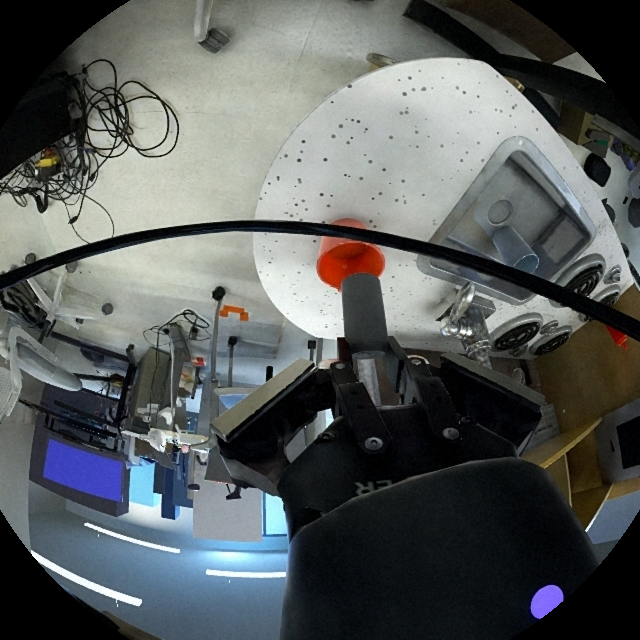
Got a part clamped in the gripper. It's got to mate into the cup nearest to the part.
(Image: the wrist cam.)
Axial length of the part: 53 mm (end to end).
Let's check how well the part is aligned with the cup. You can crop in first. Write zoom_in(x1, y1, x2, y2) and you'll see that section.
zoom_in(270, 180, 490, 400)
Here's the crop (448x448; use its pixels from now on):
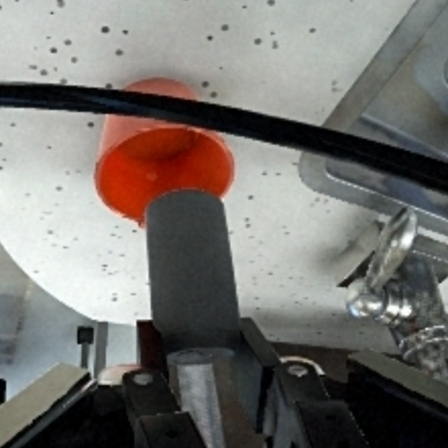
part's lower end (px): (183, 207)
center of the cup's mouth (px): (165, 179)
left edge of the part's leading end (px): (145, 211)
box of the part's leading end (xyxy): [144, 185, 222, 225]
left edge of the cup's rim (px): (100, 190)
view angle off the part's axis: 59 deg
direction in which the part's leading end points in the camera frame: [-0.03, -0.92, 0.38]
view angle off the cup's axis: 46 deg
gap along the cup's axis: 29 mm
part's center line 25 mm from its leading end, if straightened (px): (193, 265)
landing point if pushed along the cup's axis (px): (173, 151)

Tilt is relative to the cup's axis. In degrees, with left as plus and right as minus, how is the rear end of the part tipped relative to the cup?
+3°

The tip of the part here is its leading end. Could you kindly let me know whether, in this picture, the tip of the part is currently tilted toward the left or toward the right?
The tip is tilted toward the right.

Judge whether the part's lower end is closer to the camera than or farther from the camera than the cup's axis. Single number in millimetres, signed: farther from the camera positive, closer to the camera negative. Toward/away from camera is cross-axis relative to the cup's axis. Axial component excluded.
-15

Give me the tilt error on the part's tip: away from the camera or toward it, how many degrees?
Toward the camera, 10°

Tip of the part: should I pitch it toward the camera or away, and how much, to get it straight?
Away, 10°
